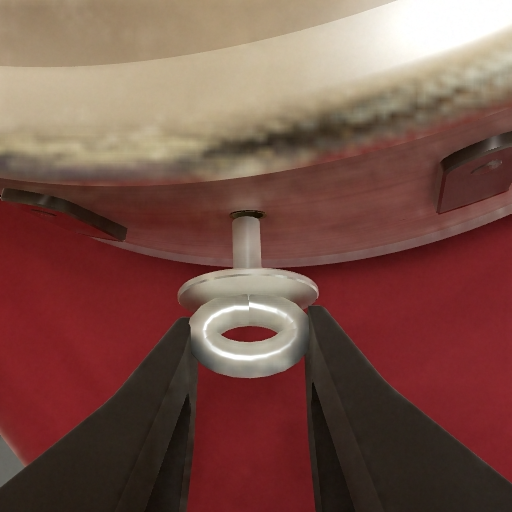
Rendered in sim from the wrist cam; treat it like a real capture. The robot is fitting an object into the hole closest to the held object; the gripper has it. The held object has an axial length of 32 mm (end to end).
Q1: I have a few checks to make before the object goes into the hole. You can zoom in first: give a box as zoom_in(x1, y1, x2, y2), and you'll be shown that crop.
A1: zoom_in(120, 170, 350, 400)
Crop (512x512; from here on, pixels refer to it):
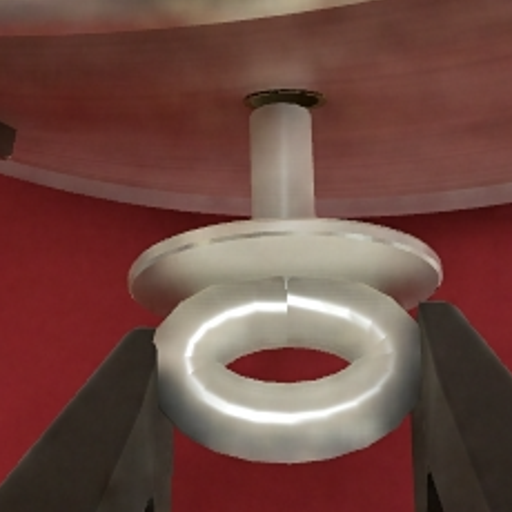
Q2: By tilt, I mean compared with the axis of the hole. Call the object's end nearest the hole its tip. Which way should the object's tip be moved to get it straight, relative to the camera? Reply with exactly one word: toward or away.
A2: toward
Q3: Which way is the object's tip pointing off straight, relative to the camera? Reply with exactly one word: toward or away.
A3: away
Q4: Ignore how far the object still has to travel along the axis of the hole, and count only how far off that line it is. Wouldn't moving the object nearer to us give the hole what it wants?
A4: No
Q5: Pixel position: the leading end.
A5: (280, 116)
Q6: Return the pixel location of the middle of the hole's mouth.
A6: (285, 103)
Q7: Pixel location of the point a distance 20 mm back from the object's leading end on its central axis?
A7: (287, 326)
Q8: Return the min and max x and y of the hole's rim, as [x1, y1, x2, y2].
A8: [251, 95, 318, 111]
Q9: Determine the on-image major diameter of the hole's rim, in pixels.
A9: 66 px
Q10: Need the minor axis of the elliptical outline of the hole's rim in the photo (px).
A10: 16 px
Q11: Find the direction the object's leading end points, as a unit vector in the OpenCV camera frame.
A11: [-0.04, -0.92, 0.38]
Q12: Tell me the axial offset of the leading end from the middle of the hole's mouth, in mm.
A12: 2.2 mm
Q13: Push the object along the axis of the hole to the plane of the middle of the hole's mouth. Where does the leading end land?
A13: (279, 93)
